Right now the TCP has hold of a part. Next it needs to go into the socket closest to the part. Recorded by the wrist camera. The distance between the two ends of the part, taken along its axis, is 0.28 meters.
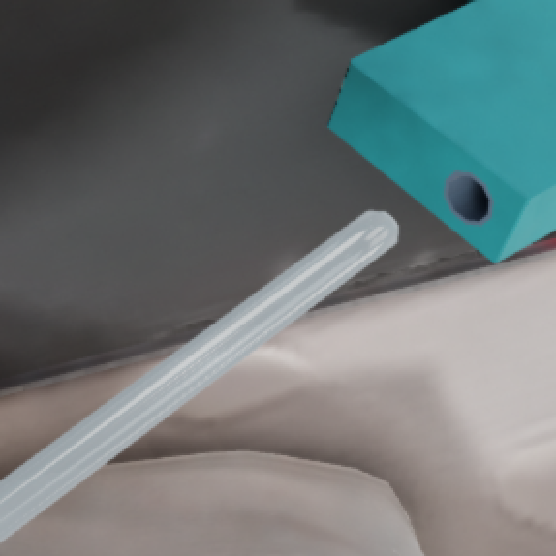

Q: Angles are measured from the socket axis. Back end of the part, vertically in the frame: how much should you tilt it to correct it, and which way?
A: 7°, up
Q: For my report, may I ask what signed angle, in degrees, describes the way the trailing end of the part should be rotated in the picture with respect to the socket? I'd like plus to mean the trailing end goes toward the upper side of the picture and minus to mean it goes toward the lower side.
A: +7°
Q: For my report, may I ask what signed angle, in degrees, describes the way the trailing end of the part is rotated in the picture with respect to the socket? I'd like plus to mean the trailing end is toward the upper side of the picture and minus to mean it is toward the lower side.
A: -7°
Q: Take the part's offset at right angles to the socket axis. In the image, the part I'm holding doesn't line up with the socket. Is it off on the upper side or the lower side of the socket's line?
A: upper
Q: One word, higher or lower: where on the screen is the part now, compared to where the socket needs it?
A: higher
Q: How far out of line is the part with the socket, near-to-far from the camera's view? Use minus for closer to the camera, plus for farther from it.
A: -1.3 mm
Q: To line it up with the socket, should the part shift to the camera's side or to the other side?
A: the other side
